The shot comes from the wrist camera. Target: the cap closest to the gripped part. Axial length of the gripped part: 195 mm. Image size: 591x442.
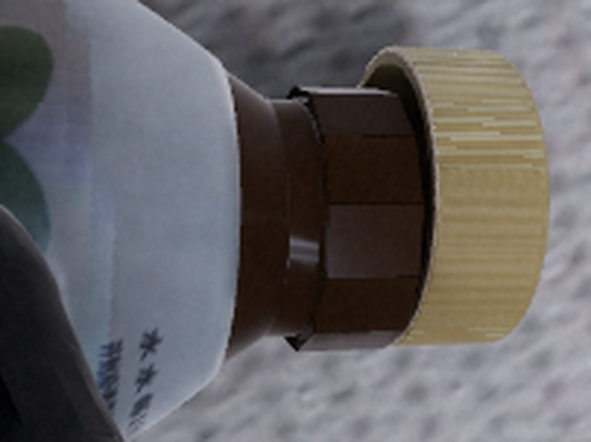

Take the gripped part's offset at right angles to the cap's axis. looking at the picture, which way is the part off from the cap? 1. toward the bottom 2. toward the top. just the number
1

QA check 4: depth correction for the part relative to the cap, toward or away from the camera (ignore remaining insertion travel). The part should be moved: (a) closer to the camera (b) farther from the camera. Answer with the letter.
b

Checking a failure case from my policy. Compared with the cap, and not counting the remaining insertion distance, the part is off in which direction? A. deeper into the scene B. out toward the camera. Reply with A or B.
B

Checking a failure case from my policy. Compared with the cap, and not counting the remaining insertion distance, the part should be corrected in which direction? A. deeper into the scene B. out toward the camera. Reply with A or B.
A
